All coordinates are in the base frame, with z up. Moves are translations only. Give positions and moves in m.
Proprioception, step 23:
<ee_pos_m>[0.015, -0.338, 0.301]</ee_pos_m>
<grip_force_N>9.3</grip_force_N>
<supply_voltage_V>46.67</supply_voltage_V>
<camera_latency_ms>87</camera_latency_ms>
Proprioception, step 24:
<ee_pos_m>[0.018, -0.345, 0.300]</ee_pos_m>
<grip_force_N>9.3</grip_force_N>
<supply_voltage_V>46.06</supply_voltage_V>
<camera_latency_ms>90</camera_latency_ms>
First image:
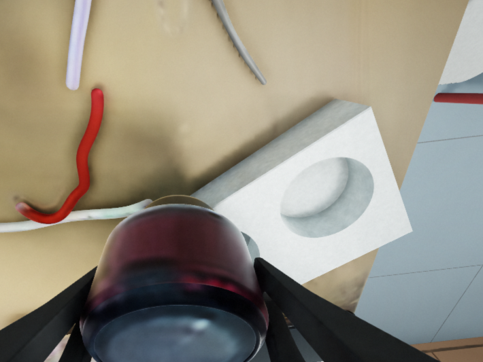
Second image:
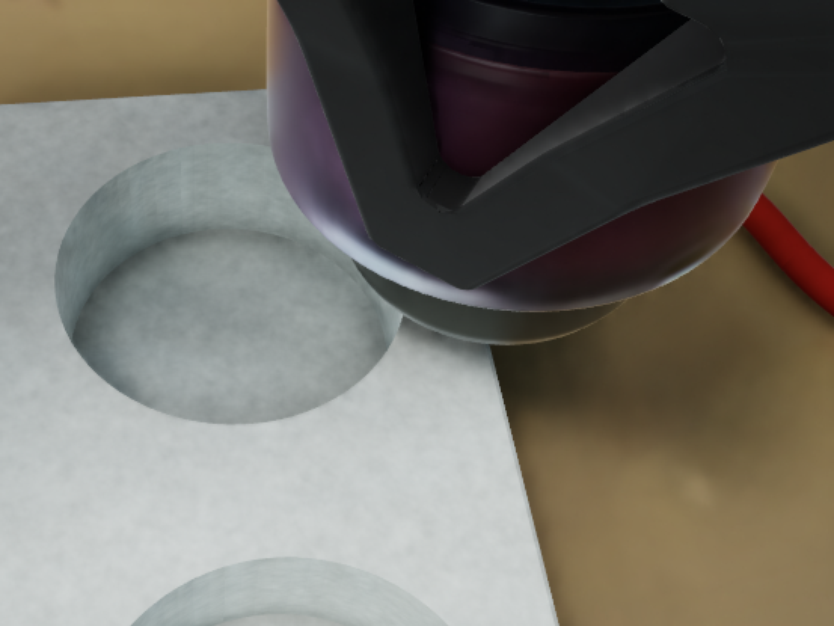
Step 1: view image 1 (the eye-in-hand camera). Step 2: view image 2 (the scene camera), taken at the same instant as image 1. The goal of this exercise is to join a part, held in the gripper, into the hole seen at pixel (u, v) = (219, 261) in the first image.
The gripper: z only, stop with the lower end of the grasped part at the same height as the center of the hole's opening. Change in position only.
[0.000, 0.000, -0.004]
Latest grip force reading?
9.3 N
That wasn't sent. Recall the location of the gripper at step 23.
[0.015, -0.338, 0.301]
